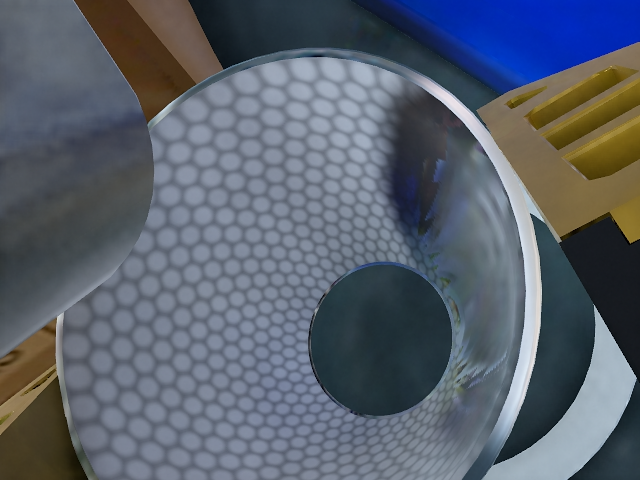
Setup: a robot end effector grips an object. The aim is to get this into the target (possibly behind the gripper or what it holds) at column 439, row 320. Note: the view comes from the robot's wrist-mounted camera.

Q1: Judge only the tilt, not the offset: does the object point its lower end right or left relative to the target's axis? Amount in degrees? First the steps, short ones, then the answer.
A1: Lower end at (378, 338)
30 mm back along its center line: (309, 313)
If it were straight, that would be at (319, 285)
The difference has a component of 11.2 px left
At about 5.92 px/mm, that's 11.2 / 5.92 = 1.9 mm
Its upper end leans asin(1.9 / 30) = 4° that way, so its lower end points right
=> right, 4 degrees
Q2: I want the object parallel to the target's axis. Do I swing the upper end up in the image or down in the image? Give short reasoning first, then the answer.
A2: Lower end at (378, 338)
30 mm back along its center line: (309, 313)
If it were straight, that would be at (319, 285)
The difference has a component of 26.5 px down in the image
At about 5.96 px/mm, that's 26.5 / 5.96 = 4.4 mm
Its upper end leans asin(4.4 / 30) = 8° that way, so its lower end points up in the image
=> up
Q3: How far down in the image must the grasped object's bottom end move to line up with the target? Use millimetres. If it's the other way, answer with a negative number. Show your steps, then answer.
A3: Lower end at (378, 338), target at (439, 320)
Gap along the axis ≈ 36.8 mm
Pushed straight in, it lands at (427, 382)
Its miss has a component of 60.4 px down in the image
Scale that way ≈ 4.1 px/mm
Offset = 60.4 / 4.1 = 14.7 mm
=> -14.7
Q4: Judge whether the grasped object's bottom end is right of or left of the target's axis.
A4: left
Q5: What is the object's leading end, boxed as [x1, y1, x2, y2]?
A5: [301, 254, 462, 426]
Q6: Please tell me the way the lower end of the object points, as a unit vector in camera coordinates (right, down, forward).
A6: [0.43, 0.24, 0.87]
